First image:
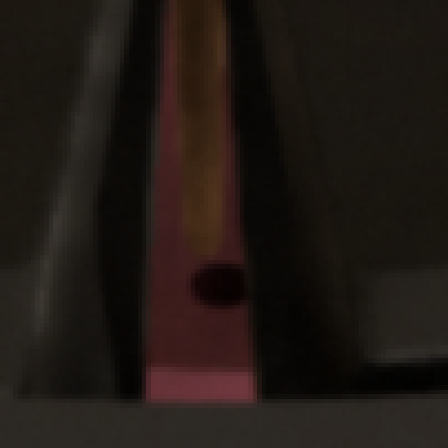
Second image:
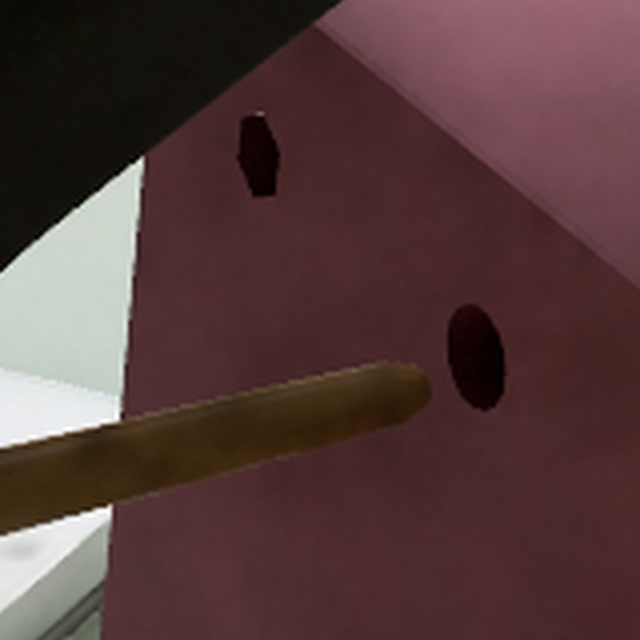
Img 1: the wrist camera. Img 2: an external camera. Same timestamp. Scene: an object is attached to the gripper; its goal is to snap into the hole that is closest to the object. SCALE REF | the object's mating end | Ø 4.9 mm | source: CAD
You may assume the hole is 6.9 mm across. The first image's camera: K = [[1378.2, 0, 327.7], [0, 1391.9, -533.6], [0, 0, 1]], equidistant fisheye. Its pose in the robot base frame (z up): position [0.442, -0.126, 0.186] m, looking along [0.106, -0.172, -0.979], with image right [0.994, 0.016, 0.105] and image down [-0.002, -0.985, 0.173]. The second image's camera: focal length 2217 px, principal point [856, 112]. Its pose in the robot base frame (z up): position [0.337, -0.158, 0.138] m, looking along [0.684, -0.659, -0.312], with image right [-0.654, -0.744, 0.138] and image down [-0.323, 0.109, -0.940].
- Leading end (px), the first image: [204, 249]
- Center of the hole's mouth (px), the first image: [222, 285]
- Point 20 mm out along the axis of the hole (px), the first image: [218, 139]
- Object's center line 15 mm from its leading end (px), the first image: [201, 134]
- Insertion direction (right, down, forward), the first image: [-0.02, 0.98, 0.17]
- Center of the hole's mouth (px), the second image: [475, 357]
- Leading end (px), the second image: [420, 386]
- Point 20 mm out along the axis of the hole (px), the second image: [179, 420]
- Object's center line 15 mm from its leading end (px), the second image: [190, 444]
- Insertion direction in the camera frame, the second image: [0.74, -0.11, 0.66]
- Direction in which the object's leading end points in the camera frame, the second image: [0.75, -0.14, 0.64]
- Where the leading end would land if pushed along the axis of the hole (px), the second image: [490, 371]
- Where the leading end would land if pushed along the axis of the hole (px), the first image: [205, 284]
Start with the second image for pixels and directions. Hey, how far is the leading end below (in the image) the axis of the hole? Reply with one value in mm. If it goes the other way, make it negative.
1
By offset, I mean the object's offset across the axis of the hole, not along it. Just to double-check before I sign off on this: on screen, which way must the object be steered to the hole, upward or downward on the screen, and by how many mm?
Upward, 1 mm
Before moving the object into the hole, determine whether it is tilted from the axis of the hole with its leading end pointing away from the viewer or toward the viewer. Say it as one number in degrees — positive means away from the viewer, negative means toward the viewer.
-2
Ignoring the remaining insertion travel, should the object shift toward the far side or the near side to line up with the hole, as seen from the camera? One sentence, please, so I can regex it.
It should shift toward the far side.
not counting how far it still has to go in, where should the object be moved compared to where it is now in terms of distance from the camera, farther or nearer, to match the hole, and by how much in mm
farther, 1 mm
